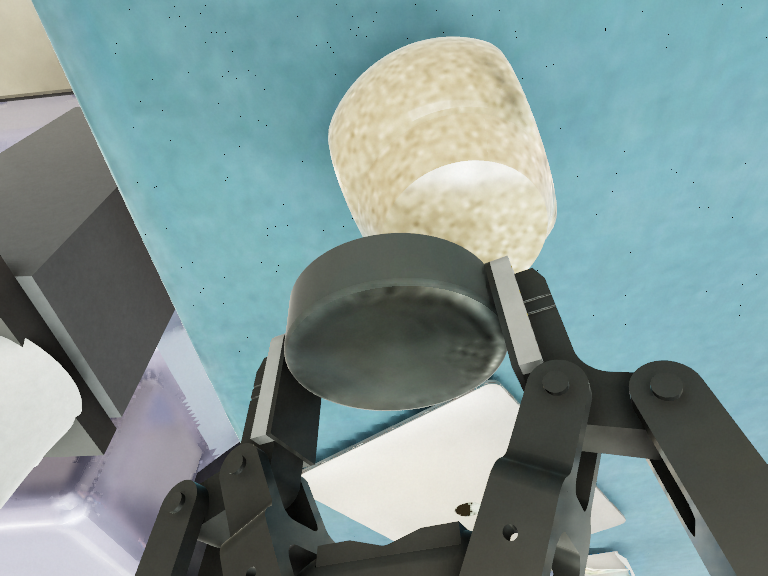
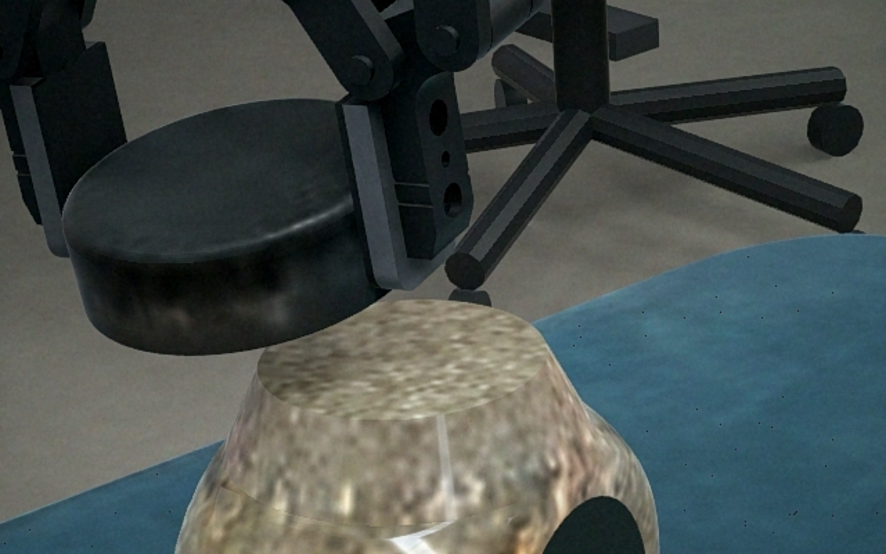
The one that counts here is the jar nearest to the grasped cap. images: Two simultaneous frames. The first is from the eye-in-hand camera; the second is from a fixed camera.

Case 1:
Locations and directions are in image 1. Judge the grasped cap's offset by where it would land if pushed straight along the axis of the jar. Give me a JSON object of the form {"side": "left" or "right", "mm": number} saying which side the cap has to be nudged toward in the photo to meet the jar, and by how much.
{"side": "right", "mm": 26.6}
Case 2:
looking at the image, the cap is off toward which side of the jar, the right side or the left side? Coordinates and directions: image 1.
the left side
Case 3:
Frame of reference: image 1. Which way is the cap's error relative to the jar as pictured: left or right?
Left
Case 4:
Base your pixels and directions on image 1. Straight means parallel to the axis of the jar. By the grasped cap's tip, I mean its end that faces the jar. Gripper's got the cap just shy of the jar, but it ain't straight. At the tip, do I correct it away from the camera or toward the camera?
Away
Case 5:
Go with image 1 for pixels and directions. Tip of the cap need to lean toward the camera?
No
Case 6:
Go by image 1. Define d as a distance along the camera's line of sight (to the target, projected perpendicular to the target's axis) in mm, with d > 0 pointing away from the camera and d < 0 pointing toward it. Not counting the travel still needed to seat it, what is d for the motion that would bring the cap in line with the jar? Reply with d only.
-10.6
